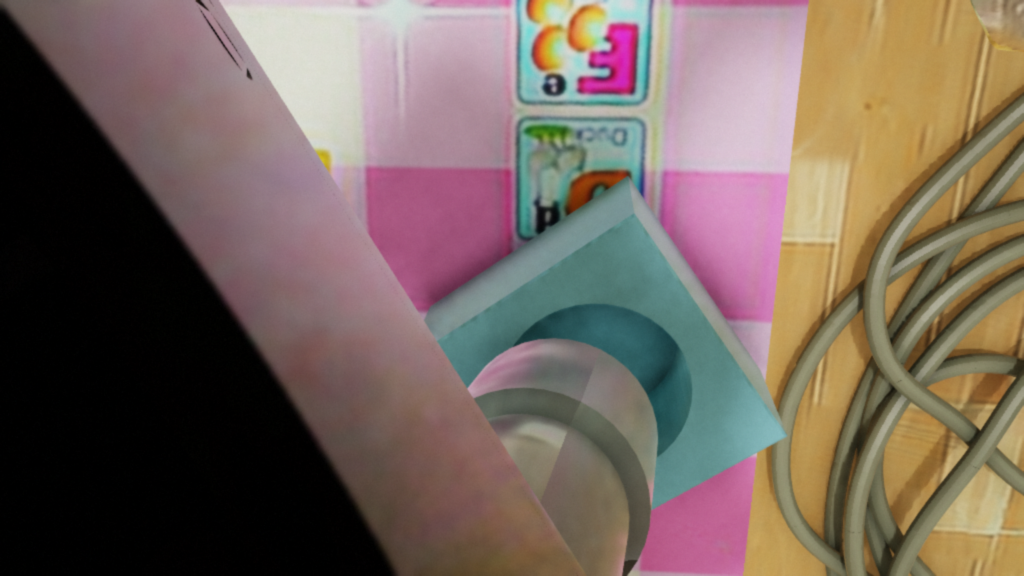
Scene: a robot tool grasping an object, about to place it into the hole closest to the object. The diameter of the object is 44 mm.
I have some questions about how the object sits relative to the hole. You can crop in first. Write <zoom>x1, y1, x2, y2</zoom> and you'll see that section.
<zoom>330, 76, 830, 576</zoom>
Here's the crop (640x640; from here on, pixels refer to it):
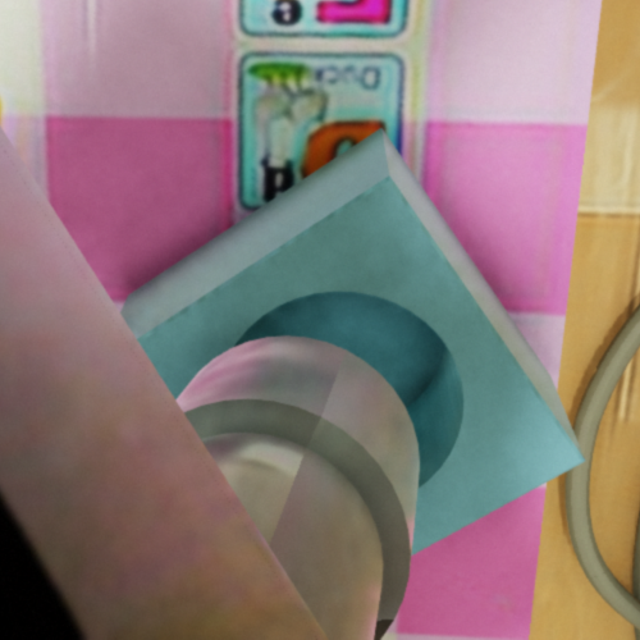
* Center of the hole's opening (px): (339, 405)
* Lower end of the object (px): (291, 459)
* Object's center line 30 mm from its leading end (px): (262, 528)
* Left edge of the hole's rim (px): (218, 400)
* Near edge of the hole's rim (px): (344, 291)
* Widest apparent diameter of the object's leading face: 256 px
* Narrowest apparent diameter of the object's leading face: 237 px
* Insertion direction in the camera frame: [0.08, -0.34, 0.94]
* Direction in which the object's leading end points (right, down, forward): [0.19, -0.19, 0.96]
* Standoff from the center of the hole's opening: 25 mm
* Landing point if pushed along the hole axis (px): (295, 397)
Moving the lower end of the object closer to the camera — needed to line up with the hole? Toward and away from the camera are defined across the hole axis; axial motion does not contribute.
No
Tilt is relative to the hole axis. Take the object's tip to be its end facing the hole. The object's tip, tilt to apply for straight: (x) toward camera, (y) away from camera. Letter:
x
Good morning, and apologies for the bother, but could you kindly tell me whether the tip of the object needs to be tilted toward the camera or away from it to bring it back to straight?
Toward
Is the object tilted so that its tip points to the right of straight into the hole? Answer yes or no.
yes
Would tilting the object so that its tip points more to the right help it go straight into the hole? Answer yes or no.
no
